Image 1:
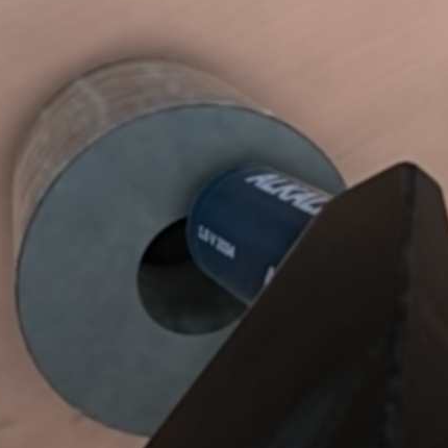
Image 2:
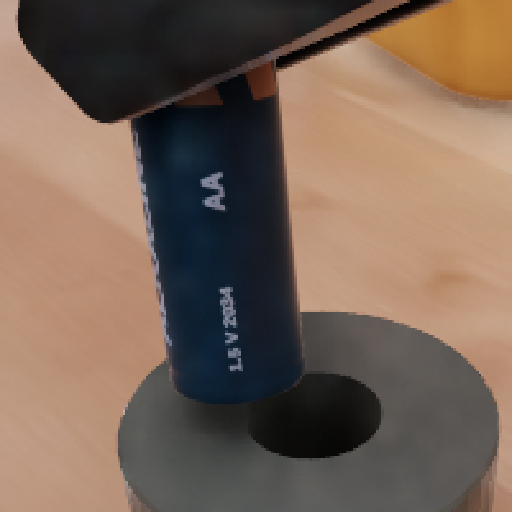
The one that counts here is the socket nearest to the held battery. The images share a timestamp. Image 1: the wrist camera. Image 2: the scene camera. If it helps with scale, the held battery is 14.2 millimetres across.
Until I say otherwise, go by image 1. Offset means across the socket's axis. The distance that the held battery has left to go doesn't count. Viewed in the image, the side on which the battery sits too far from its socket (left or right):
Right

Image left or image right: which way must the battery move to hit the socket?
Image left

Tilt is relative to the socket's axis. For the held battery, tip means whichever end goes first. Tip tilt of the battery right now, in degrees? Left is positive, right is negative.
+12°

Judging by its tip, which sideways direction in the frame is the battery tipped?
Left

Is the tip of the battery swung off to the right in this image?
No.

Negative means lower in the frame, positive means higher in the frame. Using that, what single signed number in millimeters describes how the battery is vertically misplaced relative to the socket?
+7 mm

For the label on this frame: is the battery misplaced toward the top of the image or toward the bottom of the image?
Top
